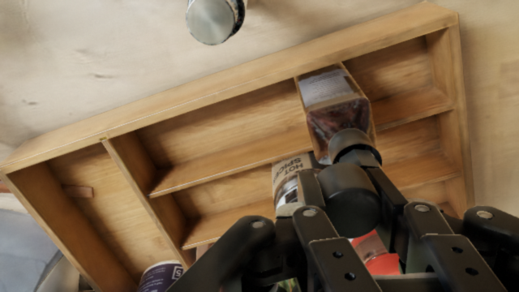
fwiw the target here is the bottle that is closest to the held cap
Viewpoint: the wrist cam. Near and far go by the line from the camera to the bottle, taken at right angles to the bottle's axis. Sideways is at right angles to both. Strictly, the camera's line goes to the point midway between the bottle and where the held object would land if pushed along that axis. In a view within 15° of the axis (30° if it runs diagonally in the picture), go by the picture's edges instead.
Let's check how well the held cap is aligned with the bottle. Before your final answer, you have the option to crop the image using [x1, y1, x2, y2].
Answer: [270, 80, 430, 240]
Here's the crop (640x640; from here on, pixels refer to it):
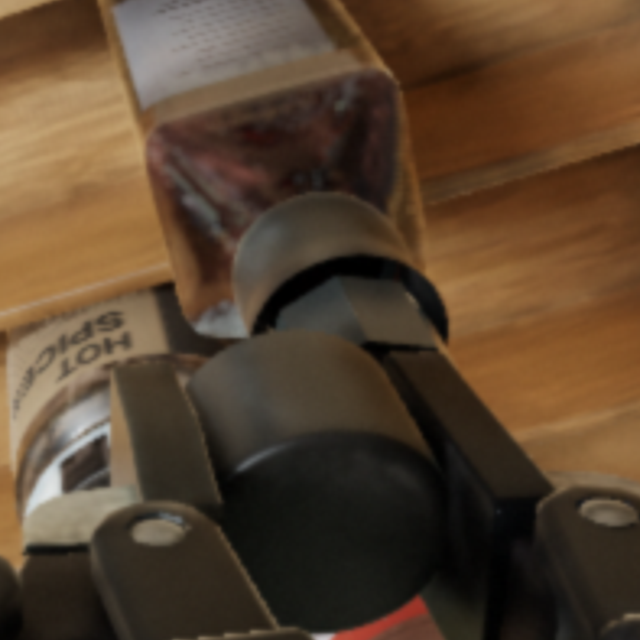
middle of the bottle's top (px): (380,415)
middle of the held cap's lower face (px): (282,425)
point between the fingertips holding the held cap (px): (273,434)
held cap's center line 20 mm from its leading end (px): (324,538)
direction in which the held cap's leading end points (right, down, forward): [-0.02, -0.49, 0.87]
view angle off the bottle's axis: 38°
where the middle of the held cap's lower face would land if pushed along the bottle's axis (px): (270,389)
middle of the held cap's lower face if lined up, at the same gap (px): (396,451)
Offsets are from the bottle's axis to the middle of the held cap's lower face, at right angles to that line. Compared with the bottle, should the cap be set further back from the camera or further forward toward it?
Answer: Further back
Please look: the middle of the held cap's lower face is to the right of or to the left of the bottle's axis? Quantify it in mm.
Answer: left, 11 mm
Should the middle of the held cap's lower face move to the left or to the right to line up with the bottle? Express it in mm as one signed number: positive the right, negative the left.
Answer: 11
